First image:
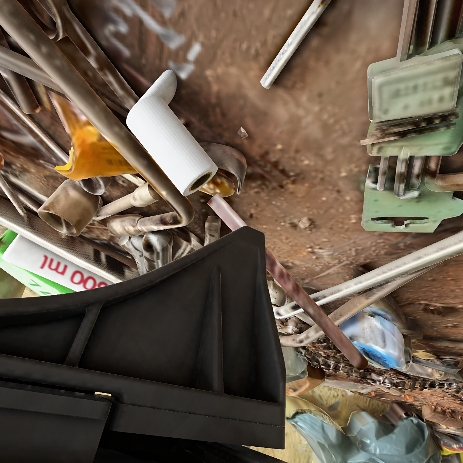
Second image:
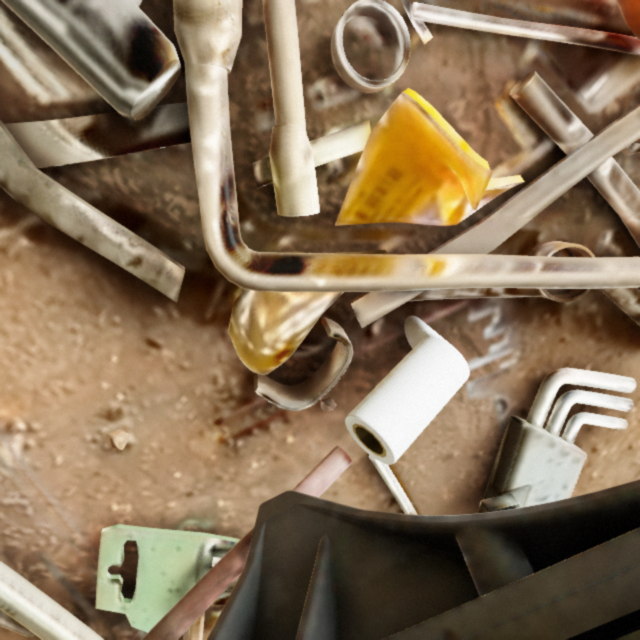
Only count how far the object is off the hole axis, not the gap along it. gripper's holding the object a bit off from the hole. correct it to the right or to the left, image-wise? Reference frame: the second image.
to the right
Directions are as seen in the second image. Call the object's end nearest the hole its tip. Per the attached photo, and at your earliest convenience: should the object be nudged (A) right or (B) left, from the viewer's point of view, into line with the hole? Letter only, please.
A
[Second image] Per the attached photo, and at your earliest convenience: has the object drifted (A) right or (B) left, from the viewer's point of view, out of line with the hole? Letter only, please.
B
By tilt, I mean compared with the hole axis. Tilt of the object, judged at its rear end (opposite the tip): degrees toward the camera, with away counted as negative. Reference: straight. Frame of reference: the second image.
-3°
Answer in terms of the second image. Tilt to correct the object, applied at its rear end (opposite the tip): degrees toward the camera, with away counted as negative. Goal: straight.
3°
